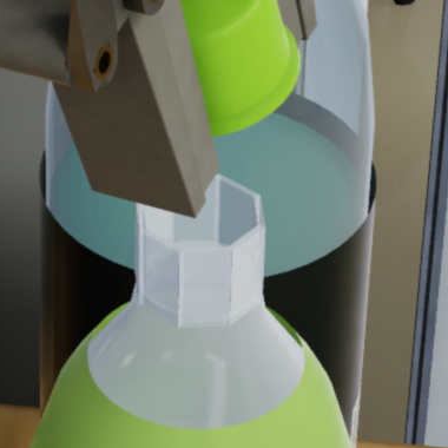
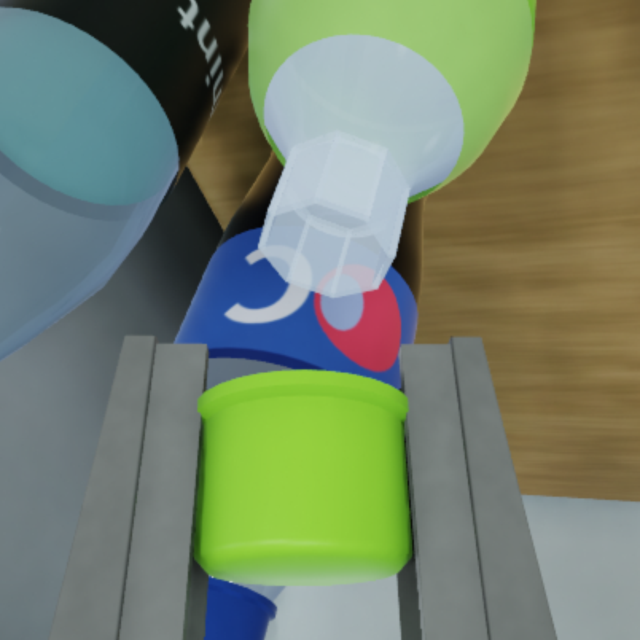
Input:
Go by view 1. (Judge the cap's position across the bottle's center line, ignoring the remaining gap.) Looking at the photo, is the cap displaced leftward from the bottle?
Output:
No
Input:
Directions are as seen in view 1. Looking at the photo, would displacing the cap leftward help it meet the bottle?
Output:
Yes
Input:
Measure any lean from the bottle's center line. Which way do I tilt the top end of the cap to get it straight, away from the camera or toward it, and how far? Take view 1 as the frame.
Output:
Away from the camera, 9 degrees
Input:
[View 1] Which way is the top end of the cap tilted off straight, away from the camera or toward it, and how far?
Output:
Toward the camera, 9 degrees
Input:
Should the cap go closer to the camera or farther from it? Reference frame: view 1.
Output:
Farther
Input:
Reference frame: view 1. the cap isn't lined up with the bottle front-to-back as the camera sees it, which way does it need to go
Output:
back, away from the camera
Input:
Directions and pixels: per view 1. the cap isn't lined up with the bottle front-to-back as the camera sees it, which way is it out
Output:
forward, toward the camera
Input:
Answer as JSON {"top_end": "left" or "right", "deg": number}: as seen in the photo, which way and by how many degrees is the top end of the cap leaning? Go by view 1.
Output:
{"top_end": "left", "deg": 14}
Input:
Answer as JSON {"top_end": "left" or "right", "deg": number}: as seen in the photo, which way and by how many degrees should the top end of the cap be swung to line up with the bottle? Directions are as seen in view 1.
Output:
{"top_end": "right", "deg": 14}
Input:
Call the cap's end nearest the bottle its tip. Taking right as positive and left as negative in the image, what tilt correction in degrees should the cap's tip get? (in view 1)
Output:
-14°
